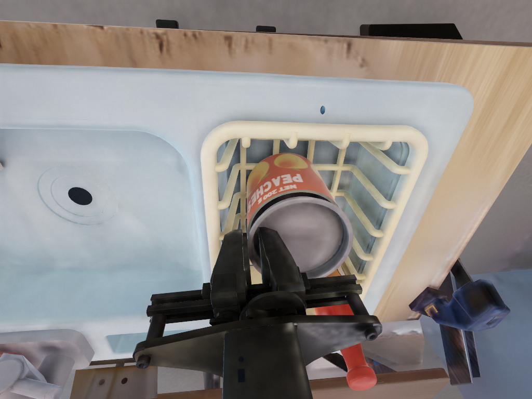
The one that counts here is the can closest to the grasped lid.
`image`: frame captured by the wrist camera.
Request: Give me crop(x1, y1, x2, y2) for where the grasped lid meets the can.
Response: crop(240, 150, 390, 300)
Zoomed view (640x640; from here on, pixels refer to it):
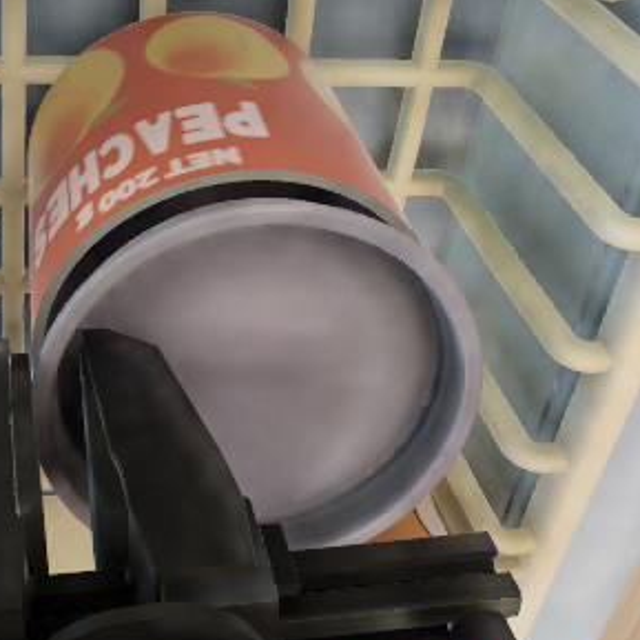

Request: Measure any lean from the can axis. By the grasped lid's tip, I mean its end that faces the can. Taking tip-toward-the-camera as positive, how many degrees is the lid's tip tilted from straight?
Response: -6.5 degrees

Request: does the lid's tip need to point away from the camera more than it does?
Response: no

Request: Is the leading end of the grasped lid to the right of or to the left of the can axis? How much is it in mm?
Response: right, 0.5 mm

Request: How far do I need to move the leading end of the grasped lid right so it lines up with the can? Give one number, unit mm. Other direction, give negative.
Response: -0.5

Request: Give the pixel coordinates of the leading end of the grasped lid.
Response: (247, 372)

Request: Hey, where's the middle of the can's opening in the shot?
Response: (236, 342)

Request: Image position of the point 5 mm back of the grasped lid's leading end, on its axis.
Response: (254, 393)

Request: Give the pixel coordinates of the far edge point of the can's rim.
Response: (272, 469)

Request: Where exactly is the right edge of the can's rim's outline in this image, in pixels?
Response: (426, 290)

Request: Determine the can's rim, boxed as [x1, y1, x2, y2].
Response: [41, 178, 425, 476]

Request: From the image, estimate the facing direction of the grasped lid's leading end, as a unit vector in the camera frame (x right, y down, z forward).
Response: [-0.07, -0.47, 0.88]

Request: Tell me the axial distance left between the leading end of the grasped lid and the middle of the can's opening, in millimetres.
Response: 6.9 mm

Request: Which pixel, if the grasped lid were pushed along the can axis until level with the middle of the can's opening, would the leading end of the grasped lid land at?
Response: (239, 342)

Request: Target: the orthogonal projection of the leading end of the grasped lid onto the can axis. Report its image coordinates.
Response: (244, 373)

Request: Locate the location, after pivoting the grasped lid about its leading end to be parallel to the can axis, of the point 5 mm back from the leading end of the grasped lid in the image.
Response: (254, 396)
